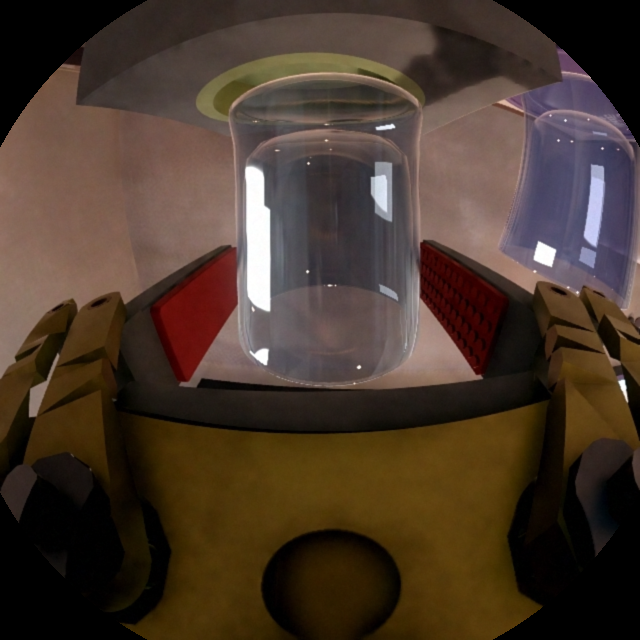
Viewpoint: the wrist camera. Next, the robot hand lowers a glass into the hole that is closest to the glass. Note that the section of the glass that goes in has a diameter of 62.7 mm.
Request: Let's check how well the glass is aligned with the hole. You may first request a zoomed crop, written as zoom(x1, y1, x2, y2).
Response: zoom(160, 0, 550, 390)
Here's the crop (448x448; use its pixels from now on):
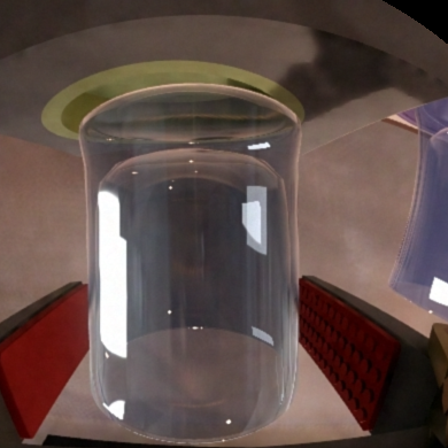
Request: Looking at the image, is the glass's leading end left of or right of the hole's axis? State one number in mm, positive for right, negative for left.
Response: 5
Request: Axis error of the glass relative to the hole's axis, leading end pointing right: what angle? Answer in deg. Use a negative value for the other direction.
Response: -0.9
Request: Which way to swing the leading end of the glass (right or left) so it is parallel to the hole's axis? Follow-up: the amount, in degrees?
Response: right, 0.9°
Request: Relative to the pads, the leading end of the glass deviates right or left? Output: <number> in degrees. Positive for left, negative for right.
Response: -0.9
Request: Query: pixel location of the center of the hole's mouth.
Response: (172, 117)
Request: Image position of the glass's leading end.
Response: (190, 121)
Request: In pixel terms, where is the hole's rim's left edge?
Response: (68, 129)
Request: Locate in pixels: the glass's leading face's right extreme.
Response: (292, 129)
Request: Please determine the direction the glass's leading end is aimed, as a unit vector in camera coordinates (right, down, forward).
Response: [-0.02, -0.85, -0.52]
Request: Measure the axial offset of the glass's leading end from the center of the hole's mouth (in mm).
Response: 2 mm
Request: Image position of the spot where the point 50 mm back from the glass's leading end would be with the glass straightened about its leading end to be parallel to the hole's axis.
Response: (190, 278)
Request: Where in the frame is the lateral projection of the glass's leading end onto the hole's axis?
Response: (172, 122)
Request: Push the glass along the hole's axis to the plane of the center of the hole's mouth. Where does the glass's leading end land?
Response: (190, 116)
